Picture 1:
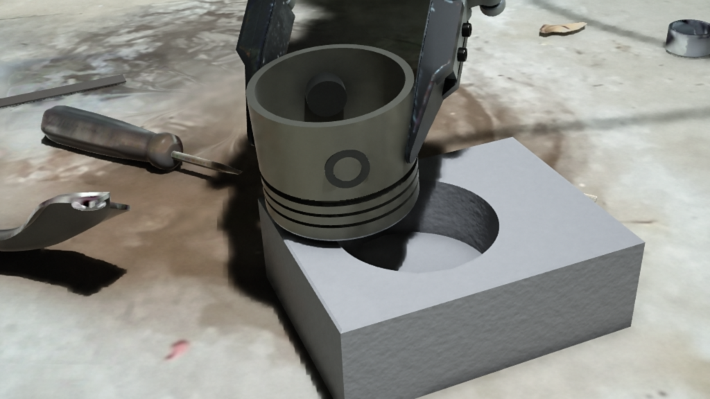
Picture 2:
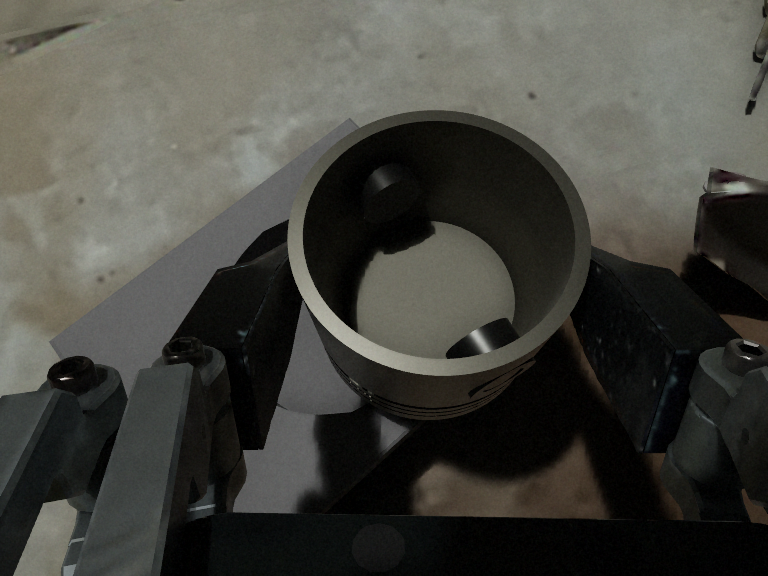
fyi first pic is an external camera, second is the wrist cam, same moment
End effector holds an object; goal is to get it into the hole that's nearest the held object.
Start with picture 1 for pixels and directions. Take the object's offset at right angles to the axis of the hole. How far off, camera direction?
13.5 mm too far from the camera.
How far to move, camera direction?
13.5 mm toward the camera.
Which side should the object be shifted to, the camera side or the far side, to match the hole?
The camera side, 13.5 mm.
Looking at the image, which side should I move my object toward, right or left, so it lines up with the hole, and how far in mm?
Right, 28.2 mm
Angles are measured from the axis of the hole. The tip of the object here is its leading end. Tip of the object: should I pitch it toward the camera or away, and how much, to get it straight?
Toward, 5°
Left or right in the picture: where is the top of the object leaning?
Left
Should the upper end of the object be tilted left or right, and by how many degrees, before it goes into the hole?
Right, 3 degrees
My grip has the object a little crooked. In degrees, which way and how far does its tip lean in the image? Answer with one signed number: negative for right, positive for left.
-3°
